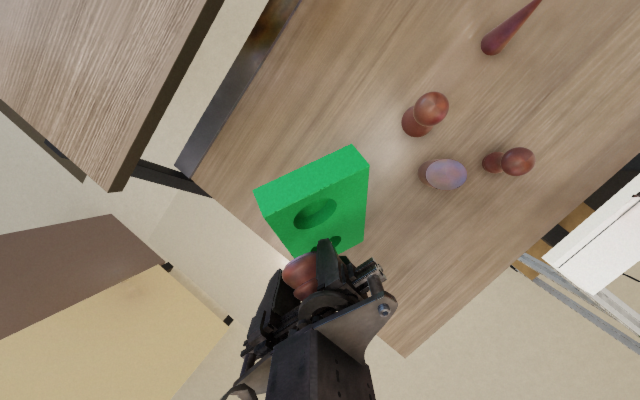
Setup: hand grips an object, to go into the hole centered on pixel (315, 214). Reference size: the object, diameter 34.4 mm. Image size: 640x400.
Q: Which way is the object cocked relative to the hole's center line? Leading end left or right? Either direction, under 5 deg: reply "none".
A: none
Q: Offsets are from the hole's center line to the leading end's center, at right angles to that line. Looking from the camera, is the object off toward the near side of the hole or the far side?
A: Far side
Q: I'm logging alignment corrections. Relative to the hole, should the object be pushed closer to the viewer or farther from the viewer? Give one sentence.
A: It should be pushed closer to the viewer.
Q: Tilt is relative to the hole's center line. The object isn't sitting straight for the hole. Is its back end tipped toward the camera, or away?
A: Away
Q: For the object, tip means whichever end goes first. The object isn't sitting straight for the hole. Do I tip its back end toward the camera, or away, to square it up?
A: Toward
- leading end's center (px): (301,260)
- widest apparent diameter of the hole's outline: 48 px
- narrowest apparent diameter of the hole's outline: 23 px
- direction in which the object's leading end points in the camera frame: [-0.43, -0.78, 0.45]
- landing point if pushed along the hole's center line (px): (289,234)
